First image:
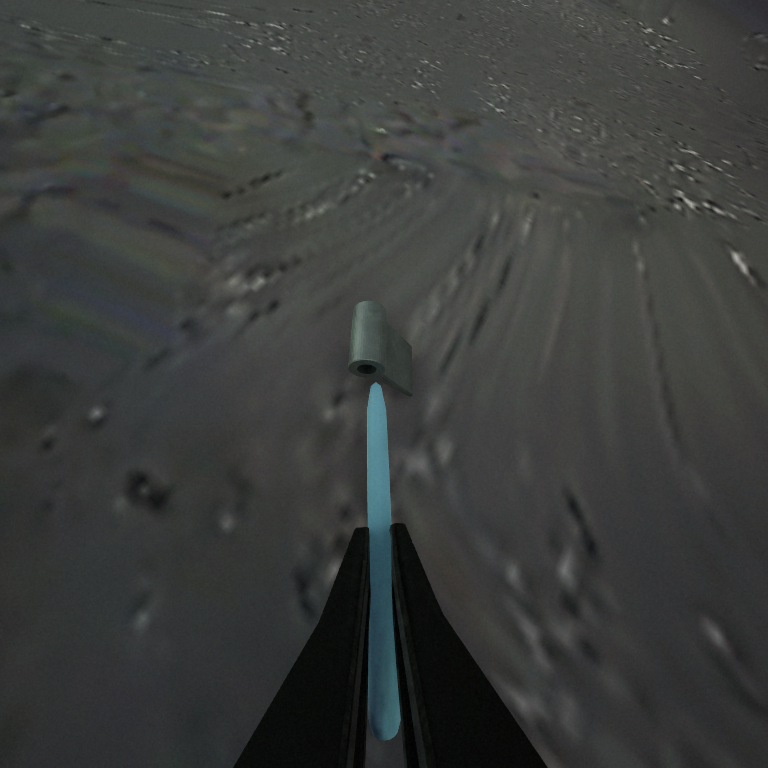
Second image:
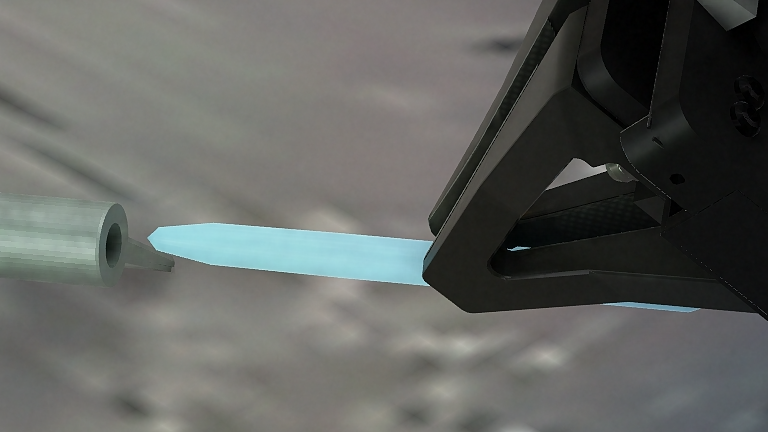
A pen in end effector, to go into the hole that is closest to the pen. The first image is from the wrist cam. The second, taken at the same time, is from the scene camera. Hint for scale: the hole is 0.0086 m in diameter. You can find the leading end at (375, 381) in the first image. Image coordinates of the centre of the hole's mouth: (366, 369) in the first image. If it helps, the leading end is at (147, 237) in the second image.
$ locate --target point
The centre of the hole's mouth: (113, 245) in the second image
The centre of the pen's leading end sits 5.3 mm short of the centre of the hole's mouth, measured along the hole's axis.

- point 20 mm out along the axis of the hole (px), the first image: (364, 412)
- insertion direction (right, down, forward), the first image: [0.02, -0.90, 0.43]
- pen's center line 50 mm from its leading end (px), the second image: (401, 261)
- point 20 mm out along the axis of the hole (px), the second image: (212, 254)
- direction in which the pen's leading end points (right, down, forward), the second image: [-0.98, -0.09, 0.17]
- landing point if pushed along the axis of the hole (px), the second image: (121, 235)
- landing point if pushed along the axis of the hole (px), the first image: (376, 371)
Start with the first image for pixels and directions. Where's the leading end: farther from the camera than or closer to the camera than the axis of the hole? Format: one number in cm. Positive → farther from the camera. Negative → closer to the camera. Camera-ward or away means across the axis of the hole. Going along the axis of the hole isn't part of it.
0.13
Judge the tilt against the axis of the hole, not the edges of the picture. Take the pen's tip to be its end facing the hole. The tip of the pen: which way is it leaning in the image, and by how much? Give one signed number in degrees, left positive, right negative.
4°
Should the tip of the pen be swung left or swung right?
It should be swung right.
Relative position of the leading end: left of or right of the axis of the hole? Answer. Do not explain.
right
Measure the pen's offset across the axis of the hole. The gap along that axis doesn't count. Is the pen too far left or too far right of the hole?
right
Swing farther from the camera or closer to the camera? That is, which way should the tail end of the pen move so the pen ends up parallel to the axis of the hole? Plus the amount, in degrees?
closer, 4 deg
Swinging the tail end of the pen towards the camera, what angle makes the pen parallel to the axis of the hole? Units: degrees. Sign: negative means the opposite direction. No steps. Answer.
4
